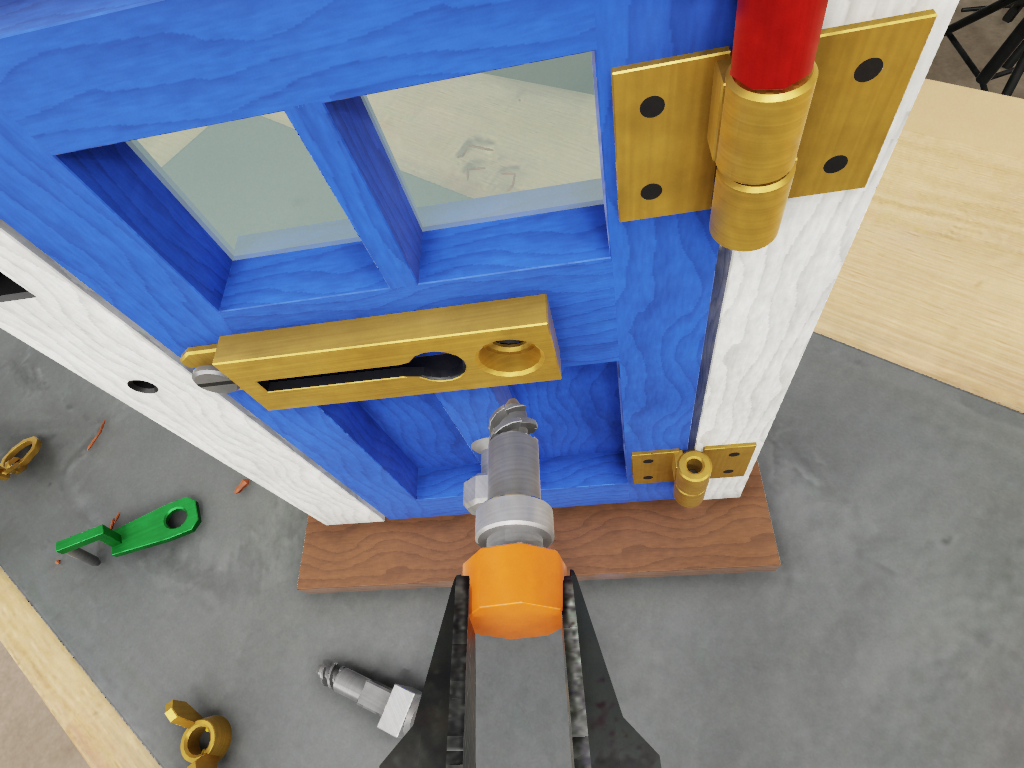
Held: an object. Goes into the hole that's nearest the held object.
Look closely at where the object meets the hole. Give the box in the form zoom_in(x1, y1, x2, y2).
zoom_in(310, 270, 670, 630)
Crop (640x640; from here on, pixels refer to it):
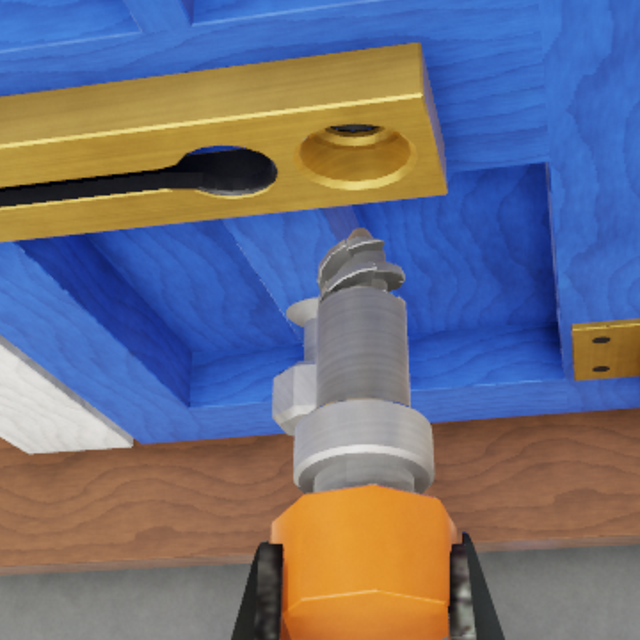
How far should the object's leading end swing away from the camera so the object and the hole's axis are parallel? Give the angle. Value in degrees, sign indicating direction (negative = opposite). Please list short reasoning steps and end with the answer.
If it were straight, the object would be seen about 62° from end-on
It's seen about 52° from end-on
Its tail end leans 62 - 52 = 10° toward the camera, so its leading end points away from the camera
Final answer: -10
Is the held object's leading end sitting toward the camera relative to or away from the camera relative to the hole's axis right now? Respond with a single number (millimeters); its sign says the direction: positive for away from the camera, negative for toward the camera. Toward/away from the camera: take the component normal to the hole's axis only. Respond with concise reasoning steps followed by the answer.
Leading end at (360, 231), hole at (355, 156)
Gap along the axis ≈ 18.2 mm
Pushed straight in, it lands at (358, 124)
Its miss has a component of 31.6 px toward the camera
Scale that way ≈ 3.48 px/mm
Offset = 31.6 / 3.48 = 9.1 mm
Final answer: -9.1
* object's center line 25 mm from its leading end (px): (362, 385)
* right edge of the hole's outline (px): (411, 155)
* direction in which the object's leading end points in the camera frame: [-0.01, -0.77, 0.64]
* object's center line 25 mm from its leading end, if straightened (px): (363, 399)
